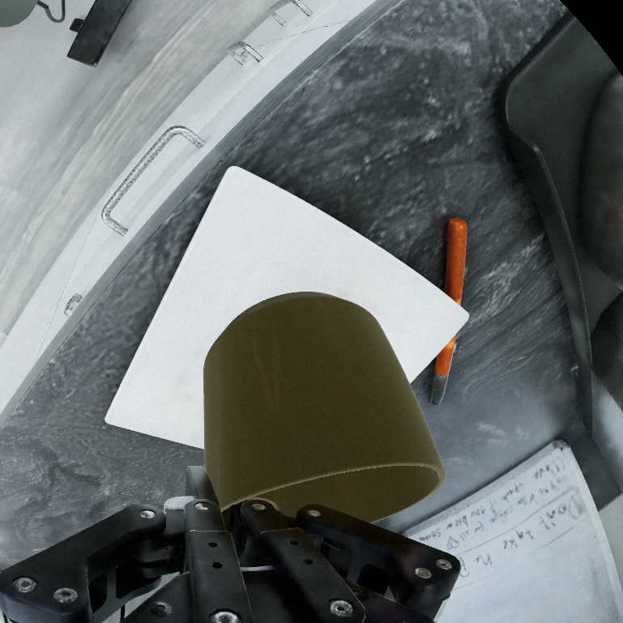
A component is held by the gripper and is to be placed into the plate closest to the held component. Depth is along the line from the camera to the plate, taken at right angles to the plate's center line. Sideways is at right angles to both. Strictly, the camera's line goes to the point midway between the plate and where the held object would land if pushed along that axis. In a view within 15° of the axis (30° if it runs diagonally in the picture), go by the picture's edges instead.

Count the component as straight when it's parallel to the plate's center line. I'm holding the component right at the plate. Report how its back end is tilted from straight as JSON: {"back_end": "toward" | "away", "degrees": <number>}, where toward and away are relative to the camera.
{"back_end": "away", "degrees": 11}
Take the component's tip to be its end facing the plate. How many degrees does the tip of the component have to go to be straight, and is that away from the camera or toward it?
11°, away from the camera
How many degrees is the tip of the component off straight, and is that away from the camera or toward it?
11°, toward the camera
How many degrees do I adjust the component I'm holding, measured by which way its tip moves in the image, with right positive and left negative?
-4°
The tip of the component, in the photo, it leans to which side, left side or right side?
right
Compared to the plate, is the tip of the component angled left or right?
Right.
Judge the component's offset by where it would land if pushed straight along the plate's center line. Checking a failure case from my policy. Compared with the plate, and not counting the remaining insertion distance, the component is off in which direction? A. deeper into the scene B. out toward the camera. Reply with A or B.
B
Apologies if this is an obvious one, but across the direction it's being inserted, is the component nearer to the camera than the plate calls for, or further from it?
nearer
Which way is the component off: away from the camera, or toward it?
toward
